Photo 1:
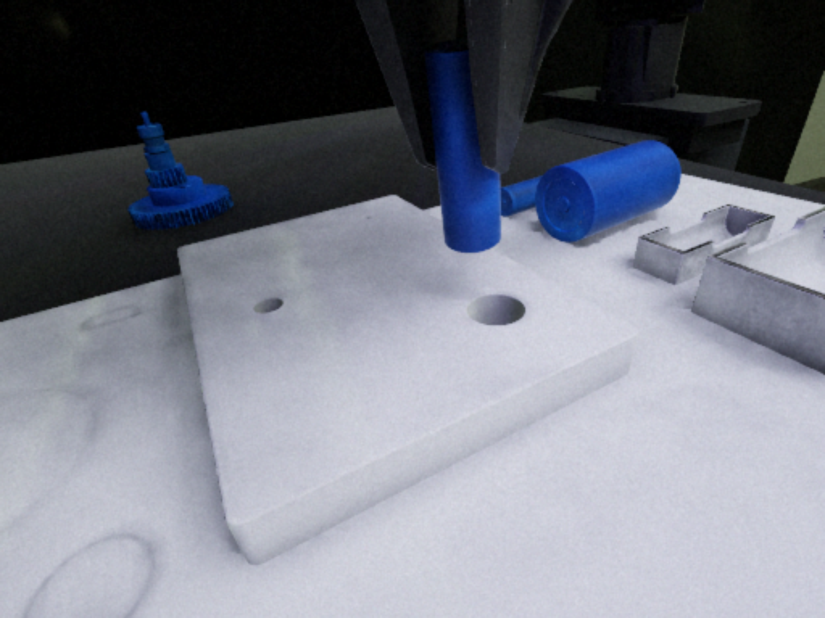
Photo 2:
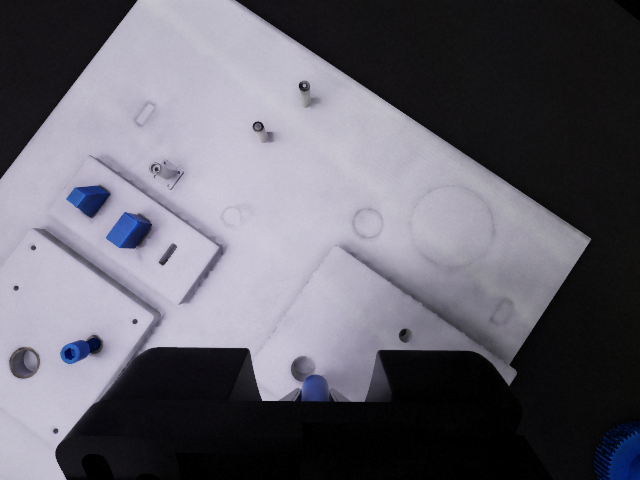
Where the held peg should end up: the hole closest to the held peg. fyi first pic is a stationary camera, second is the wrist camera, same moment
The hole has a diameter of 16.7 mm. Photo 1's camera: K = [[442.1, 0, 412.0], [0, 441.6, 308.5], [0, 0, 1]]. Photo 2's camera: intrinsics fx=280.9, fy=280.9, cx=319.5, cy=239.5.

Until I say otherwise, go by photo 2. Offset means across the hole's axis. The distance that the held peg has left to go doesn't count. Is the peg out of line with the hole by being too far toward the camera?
No
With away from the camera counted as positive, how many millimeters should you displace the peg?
-2.7 mm
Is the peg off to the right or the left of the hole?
It's off to the right.
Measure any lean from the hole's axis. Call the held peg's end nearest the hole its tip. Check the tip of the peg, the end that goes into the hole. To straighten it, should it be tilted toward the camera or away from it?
Toward the camera
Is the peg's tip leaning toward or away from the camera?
It's leaning away from the camera.
